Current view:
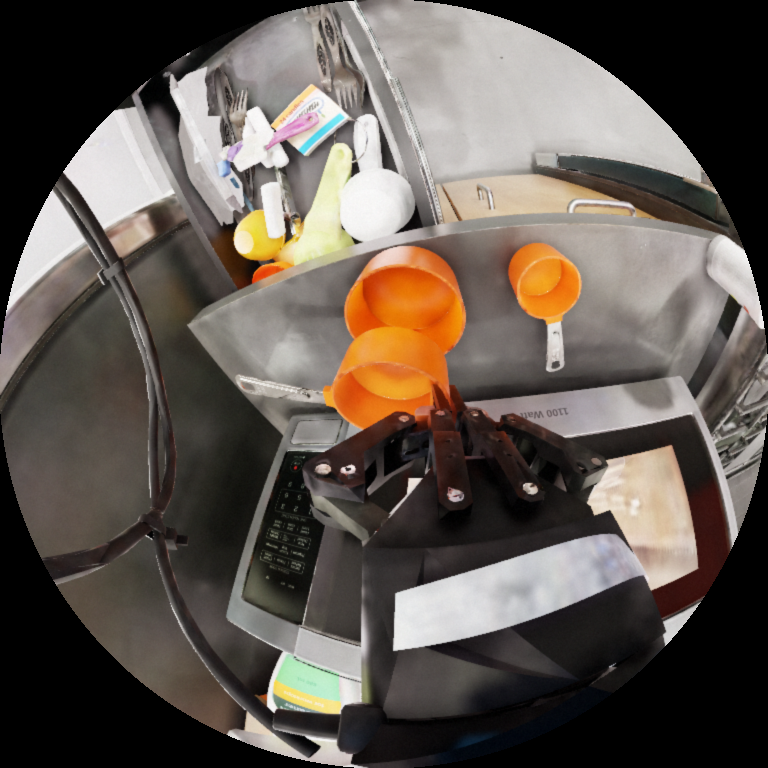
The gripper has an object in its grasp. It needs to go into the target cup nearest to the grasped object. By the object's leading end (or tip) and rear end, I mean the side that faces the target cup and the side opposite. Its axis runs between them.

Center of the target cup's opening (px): [404, 321]
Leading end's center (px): [395, 366]
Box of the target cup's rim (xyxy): [347, 268, 462, 363]
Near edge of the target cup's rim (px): [412, 268]
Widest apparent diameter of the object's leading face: 101 px
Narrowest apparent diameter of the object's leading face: 72 px
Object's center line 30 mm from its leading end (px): [390, 400]
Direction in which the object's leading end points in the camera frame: [0.14, -0.74, 0.66]
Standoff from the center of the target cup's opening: 28.2 mm
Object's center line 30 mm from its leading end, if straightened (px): [390, 401]

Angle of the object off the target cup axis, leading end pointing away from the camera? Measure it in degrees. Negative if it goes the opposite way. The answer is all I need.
0

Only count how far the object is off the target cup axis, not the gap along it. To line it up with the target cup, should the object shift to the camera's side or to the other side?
the camera's side

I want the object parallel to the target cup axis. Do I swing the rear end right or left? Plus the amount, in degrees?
0 degrees

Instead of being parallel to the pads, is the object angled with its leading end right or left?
Right
